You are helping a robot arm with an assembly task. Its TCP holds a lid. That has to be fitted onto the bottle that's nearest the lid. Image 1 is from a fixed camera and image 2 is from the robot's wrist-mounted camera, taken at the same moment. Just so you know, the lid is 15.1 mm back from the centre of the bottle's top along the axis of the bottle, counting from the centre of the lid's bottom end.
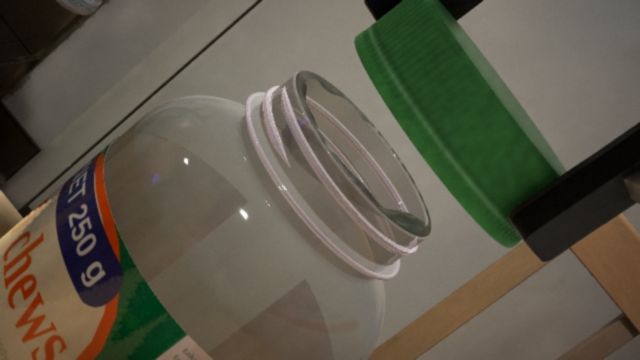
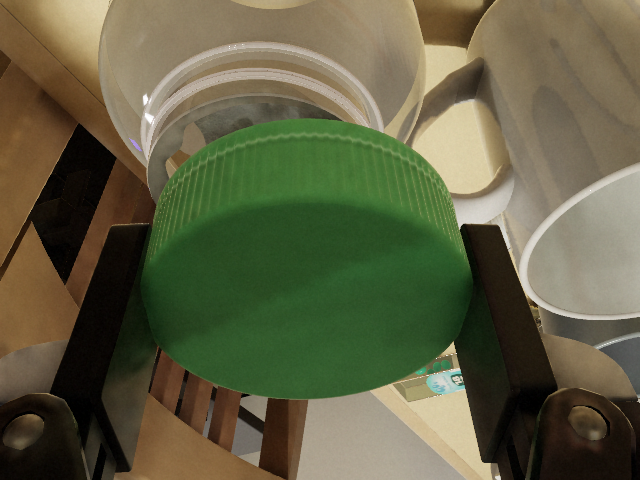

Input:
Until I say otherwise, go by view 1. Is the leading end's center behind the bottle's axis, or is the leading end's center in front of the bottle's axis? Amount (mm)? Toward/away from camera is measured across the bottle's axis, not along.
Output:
3.7 mm in front
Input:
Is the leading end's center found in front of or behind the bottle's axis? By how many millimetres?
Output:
3.7 mm in front
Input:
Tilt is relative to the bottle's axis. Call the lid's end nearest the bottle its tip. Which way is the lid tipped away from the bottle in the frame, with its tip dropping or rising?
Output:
rising
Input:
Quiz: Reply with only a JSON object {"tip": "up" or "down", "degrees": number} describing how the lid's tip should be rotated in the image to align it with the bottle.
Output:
{"tip": "down", "degrees": 2}
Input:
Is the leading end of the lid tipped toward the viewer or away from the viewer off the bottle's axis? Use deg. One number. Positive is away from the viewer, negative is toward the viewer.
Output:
-4
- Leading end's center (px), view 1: [434, 141]
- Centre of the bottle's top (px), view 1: [365, 152]
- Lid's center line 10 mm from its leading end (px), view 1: [470, 115]
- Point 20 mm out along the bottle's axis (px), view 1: [432, 99]
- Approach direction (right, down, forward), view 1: [-0.75, 0.59, 0.29]
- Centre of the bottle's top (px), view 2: [263, 187]
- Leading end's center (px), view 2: [306, 241]
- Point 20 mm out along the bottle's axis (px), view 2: [262, 262]
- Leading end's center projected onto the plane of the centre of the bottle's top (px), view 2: [303, 186]
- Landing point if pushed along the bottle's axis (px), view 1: [382, 181]
